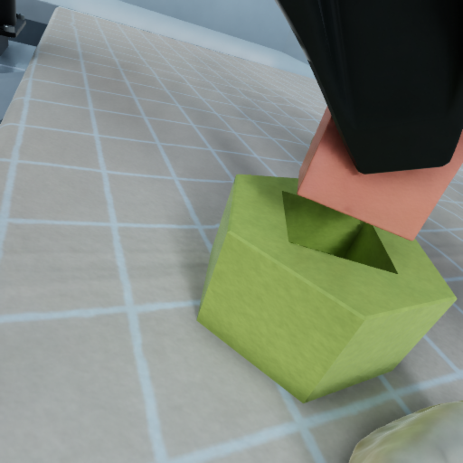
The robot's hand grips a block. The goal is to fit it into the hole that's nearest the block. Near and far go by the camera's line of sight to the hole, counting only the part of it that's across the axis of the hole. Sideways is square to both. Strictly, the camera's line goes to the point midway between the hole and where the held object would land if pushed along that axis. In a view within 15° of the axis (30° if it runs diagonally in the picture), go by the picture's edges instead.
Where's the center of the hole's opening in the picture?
[333, 227]
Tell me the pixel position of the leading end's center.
[347, 201]
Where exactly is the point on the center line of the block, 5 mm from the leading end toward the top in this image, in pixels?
[354, 187]
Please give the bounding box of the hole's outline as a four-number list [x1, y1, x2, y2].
[281, 190, 399, 274]
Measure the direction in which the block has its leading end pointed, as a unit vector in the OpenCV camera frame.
[-0.32, 0.86, 0.40]
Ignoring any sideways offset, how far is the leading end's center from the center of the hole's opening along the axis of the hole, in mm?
10.5 mm
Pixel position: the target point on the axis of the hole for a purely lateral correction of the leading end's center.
[348, 201]
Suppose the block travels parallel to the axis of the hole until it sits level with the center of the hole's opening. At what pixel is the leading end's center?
[333, 227]
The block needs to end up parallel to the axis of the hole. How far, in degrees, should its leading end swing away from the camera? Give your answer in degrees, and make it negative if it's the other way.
8
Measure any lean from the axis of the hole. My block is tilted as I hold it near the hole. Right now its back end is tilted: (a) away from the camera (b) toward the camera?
a
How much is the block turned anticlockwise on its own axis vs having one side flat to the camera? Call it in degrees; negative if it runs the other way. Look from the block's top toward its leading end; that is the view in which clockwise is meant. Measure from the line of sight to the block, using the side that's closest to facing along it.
12
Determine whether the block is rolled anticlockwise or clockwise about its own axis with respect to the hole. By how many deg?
Clockwise, 11 degrees
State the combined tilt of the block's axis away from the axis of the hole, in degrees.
8 degrees
